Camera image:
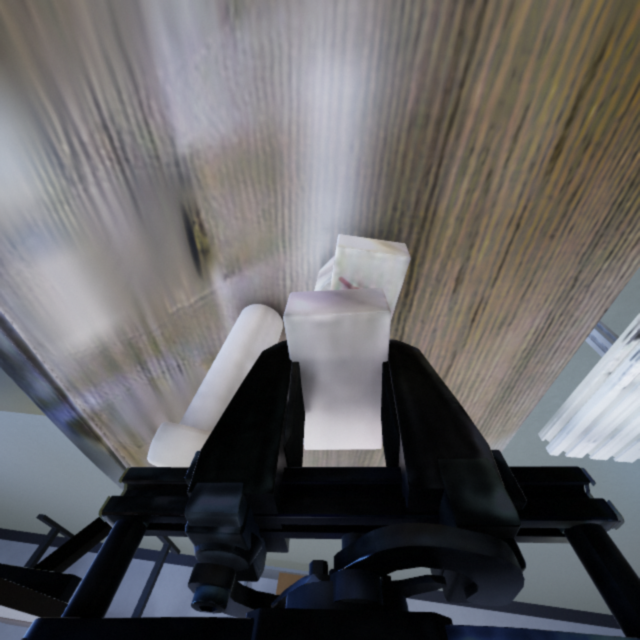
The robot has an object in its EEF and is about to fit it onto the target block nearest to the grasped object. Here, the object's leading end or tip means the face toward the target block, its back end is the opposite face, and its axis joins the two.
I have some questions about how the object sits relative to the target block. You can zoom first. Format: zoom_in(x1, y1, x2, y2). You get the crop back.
zoom_in(230, 190, 490, 450)
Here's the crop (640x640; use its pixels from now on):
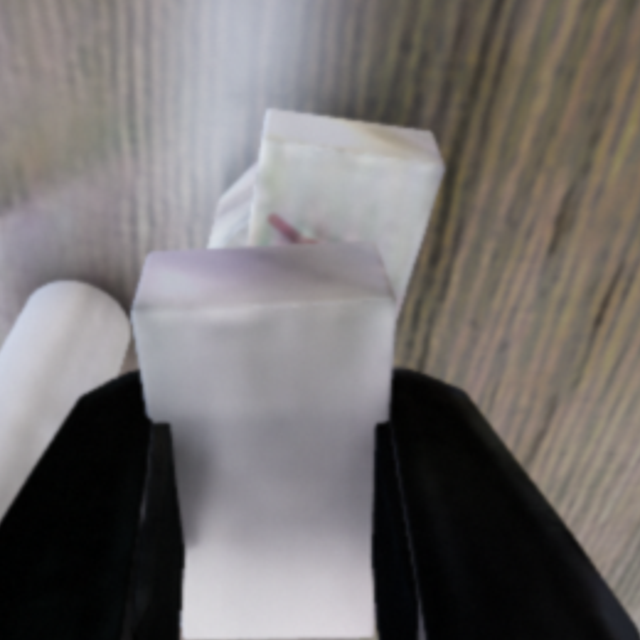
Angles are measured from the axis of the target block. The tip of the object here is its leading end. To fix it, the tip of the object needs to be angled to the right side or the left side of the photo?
It needs to be angled to the right side.
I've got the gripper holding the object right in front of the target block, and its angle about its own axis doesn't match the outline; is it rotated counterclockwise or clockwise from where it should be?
It's rotated 11° counterclockwise from where it should be.
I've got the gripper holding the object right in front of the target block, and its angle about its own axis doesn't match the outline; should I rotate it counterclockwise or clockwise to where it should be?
Rotate it 11° clockwise.
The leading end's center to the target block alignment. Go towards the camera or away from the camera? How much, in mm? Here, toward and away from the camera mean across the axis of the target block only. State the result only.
towards, 0.9 mm
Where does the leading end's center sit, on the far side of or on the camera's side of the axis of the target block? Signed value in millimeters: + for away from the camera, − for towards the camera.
+0.9
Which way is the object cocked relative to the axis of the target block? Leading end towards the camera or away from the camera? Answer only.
away
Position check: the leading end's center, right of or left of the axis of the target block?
left
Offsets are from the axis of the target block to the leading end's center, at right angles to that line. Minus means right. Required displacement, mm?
-7.5 mm
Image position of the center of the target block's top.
[319, 307]
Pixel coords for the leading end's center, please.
[269, 424]
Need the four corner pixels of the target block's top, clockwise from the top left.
[262, 139], [451, 167], [361, 434], [220, 412]
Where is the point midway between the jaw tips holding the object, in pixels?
[269, 445]
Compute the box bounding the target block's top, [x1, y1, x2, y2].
[220, 139, 451, 434]
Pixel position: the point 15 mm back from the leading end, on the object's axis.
[271, 500]
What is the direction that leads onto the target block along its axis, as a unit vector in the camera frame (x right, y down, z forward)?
[0.10, -0.59, 0.80]
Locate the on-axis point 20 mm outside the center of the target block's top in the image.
[320, 381]
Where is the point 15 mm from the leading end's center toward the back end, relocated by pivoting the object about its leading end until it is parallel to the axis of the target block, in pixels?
[263, 506]
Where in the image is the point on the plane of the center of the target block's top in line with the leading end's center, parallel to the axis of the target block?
[277, 310]
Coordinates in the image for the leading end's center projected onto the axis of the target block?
[320, 422]
